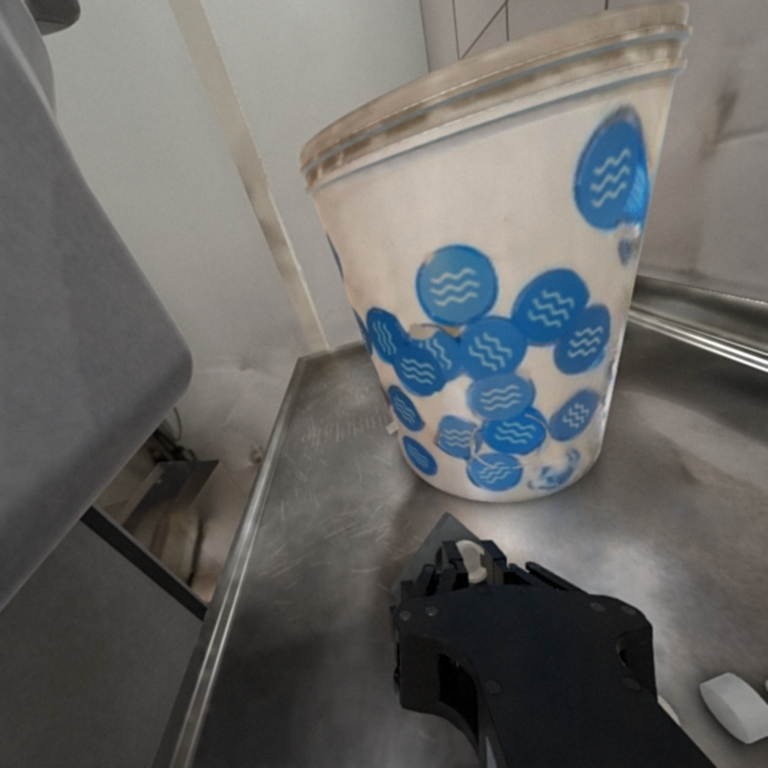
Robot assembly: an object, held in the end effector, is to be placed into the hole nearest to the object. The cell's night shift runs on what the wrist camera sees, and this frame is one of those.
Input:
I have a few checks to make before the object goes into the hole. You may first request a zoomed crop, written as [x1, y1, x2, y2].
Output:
[420, 490, 520, 590]
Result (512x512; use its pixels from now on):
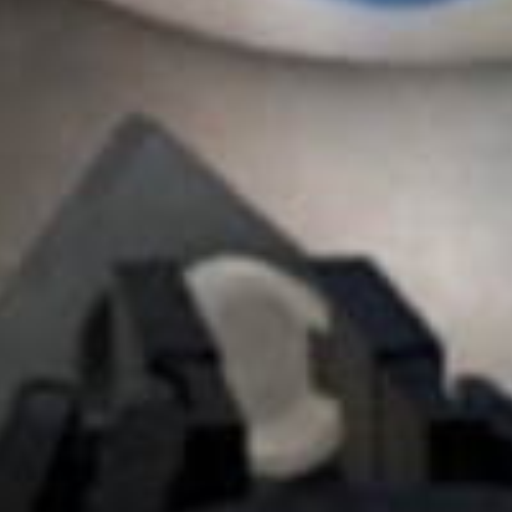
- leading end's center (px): (235, 348)
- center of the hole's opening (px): (155, 363)
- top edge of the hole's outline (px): (150, 274)
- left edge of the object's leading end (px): (153, 347)
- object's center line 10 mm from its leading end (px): (258, 364)
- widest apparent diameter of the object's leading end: 189 px
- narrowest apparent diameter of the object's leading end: 162 px
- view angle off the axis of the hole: 15 degrees
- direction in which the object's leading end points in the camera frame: [0.01, 0.35, 0.94]
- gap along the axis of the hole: 14.2 mm
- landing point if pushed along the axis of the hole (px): (205, 324)
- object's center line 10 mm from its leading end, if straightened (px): (259, 367)

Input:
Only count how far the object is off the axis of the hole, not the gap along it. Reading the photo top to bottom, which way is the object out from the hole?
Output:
Toward the top

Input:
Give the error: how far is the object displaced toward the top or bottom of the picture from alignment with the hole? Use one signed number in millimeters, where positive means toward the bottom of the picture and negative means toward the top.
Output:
-4.2 mm

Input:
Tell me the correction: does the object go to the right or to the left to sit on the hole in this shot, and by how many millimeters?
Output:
To the left, 6.4 millimeters

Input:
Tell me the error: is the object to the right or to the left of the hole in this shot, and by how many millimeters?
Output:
To the right, 6.4 millimeters

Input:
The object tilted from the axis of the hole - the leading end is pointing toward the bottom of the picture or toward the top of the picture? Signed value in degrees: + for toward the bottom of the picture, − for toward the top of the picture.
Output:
1
